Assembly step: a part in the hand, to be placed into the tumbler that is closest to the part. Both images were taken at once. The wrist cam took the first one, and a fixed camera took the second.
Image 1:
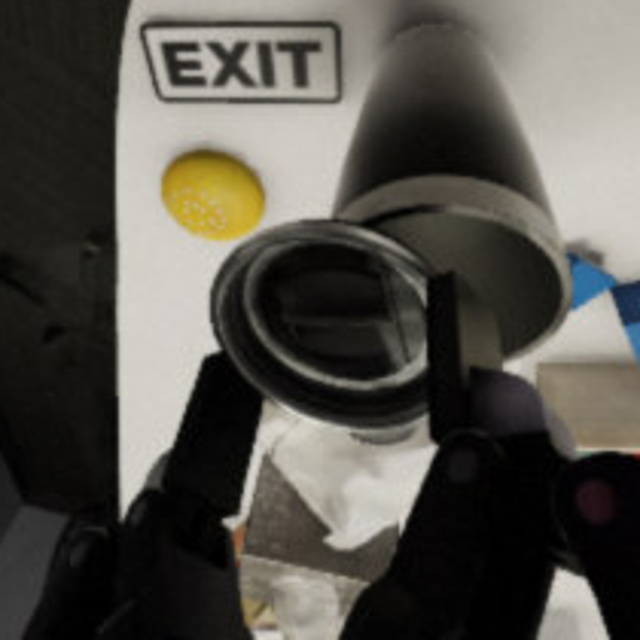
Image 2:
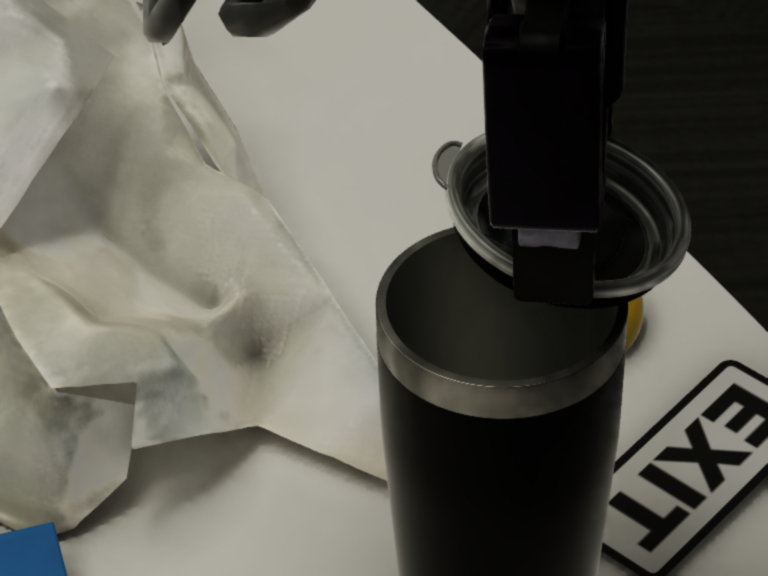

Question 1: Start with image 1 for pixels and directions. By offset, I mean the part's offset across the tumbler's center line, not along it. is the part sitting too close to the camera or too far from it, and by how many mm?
too far from the camera, 1.0 mm

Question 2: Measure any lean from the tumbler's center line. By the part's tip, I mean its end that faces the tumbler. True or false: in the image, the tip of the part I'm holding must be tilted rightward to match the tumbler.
False

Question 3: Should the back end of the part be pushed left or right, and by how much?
Right, 6°

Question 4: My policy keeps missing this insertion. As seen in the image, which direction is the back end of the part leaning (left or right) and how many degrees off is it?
Left, 6 degrees

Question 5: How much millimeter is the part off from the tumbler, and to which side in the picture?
27.2 mm to the left

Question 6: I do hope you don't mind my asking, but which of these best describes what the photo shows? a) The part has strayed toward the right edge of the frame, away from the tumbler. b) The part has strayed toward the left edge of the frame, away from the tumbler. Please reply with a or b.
b

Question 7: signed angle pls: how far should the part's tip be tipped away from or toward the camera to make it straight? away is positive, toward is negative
-10°

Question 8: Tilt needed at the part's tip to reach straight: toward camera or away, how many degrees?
Toward, 10°
